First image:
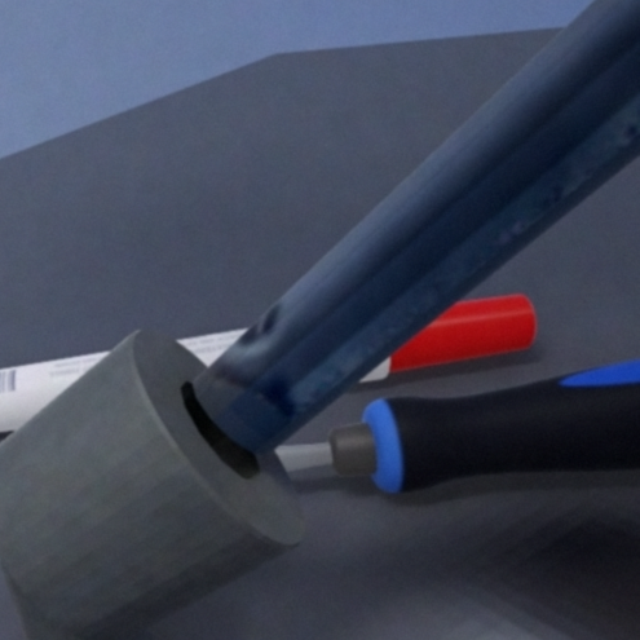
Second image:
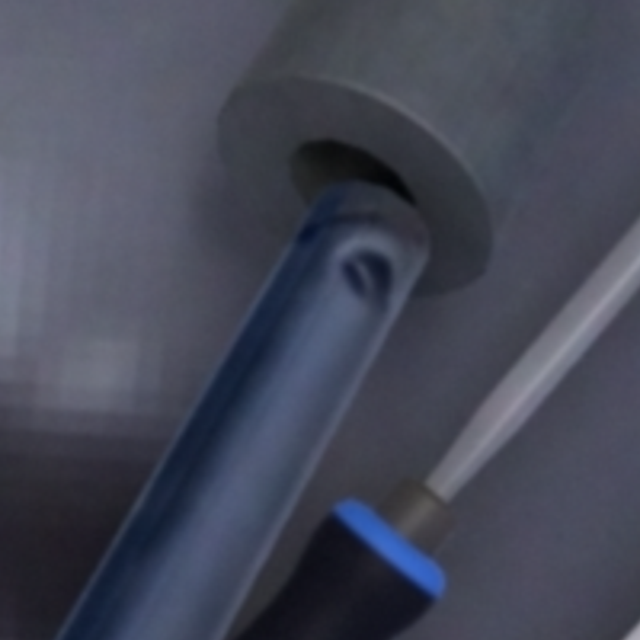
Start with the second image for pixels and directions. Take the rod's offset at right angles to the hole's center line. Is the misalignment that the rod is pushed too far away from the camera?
Yes
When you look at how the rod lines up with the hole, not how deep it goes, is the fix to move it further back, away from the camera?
No
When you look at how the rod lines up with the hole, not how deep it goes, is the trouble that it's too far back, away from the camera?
Yes
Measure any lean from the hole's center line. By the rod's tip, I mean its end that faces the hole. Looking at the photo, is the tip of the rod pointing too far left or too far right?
It's pointing too far left.
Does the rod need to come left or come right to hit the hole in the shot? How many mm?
Left, 4.0 mm
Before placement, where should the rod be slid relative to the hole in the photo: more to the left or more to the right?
It should be slid more to the left.
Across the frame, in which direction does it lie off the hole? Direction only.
right
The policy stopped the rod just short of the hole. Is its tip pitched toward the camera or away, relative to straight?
Its tip is pitched away from the camera.
